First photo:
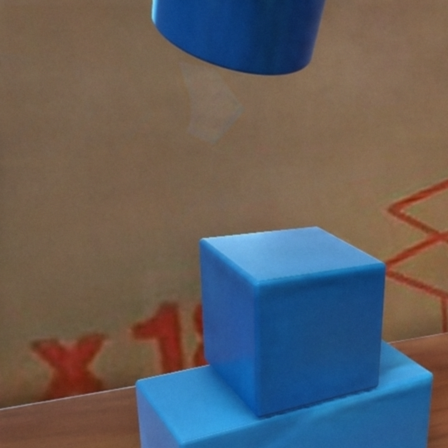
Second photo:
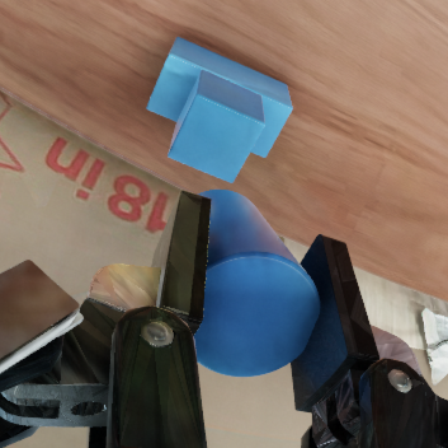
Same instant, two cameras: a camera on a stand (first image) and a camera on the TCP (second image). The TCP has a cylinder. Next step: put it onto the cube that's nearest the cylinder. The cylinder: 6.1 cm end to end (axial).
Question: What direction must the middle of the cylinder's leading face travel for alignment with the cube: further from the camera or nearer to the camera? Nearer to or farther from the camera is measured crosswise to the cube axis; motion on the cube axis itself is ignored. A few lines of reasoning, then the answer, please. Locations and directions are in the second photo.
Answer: The second photo: leading end at (218, 233), cube at (215, 141)
The first photo: leading end at (234, 37), cube at (290, 250)
Let g be the gap along the axis, d the offset away from the second photo's camera, and s the offset to the right in the second photo
s ≈ 3.4 mm
In the second photo it looks 29.5 mm out along the axis: 0.47 g + 0.88 d - 0.02 s = 29.5
In the first photo it looks 40.3 mm out along the axis: 0.95 g + 0.21 d - 0.22 s = 40.3
Solving: g = 40.6 mm, d = 11.9 mm
Answer: nearer
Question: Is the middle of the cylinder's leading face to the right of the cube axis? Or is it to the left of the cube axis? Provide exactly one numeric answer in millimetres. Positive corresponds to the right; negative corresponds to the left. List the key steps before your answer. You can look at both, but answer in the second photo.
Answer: Leading end at (218, 233), cube at (215, 141)
Gap along the axis ≈ 40.6 mm
Pushed straight on, it lands at (222, 168)
Its miss has a component of 8.7 px to the right
Scale that way ≈ 2.56 px/mm
Offset = 8.7 / 2.56 = 3.4 mm
Answer: 3.4
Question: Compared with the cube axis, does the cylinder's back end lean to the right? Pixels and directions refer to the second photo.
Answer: yes
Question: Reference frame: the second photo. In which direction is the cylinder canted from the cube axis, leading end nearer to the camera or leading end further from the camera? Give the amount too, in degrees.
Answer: 23 degrees further
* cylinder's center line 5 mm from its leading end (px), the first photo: (238, 11)
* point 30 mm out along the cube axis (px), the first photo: (292, 101)
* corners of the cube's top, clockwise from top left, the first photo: (196, 237), (318, 225), (388, 263), (255, 282)
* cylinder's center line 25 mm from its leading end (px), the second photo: (228, 259)
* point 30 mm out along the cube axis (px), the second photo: (211, 184)
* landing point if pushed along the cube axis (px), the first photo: (238, 241)
